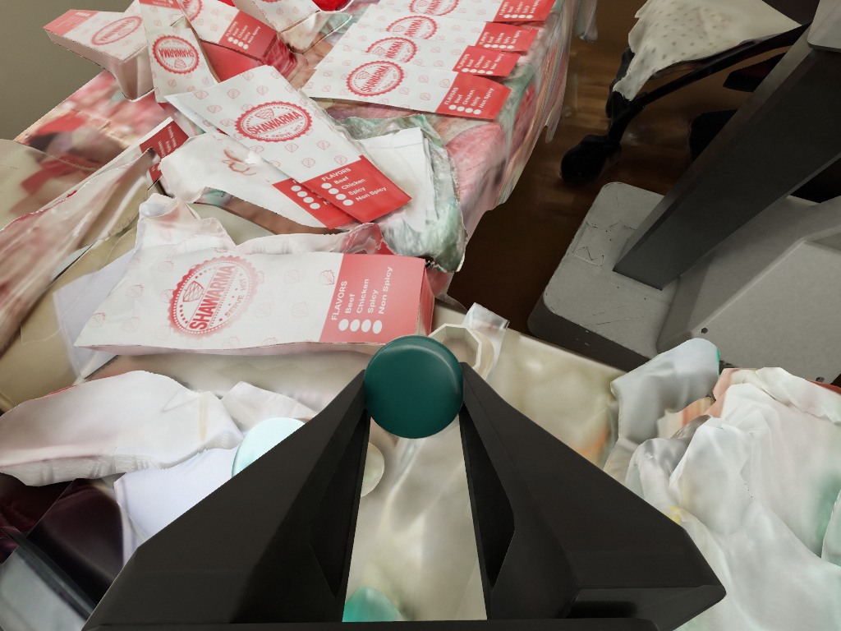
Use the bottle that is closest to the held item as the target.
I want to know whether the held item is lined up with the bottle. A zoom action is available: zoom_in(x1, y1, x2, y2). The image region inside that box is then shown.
zoom_in(300, 290, 530, 520)
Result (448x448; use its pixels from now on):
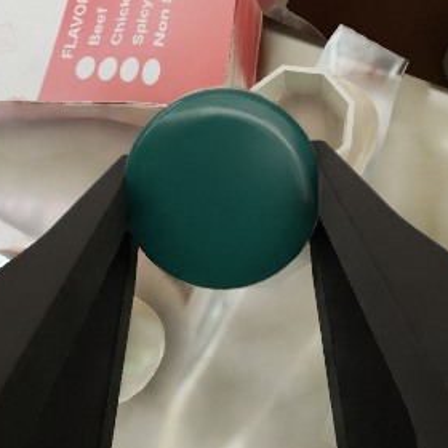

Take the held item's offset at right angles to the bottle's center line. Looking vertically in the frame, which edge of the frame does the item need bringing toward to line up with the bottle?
The top edge

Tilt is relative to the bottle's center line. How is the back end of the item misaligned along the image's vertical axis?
Tilted down

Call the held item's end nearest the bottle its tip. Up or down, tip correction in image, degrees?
Down 21.3°

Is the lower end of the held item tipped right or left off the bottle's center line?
left

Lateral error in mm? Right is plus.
-16.5 mm

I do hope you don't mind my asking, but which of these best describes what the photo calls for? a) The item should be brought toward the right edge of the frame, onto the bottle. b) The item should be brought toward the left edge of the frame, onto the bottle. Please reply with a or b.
a
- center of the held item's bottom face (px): [222, 168]
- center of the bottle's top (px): [297, 117]
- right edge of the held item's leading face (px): [305, 164]
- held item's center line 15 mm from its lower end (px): [222, 182]
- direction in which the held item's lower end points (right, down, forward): [-0.02, 0.03, 1.00]
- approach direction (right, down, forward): [0.11, 0.39, 0.91]
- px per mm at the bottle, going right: 3.9
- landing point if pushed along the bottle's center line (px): [234, 186]
